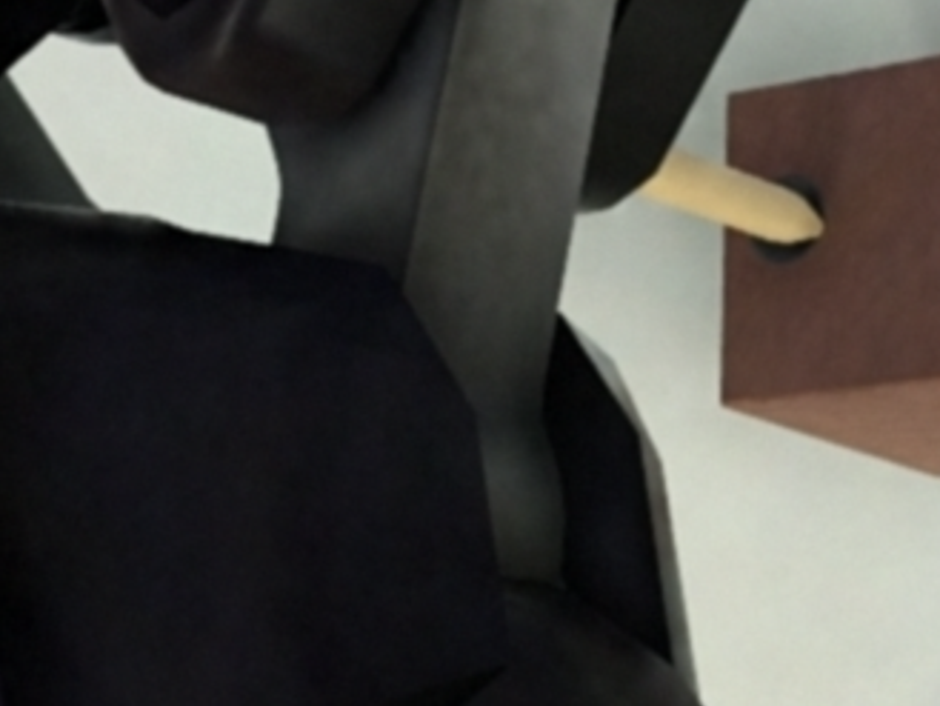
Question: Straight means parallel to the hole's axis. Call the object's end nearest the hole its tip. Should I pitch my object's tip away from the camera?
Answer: Yes.

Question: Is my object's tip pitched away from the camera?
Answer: No.

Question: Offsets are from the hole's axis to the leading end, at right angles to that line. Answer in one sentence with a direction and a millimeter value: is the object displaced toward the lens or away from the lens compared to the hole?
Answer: It is displaced 5.0 mm toward the lens.

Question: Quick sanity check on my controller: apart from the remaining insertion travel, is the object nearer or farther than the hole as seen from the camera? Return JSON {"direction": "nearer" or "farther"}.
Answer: {"direction": "nearer"}
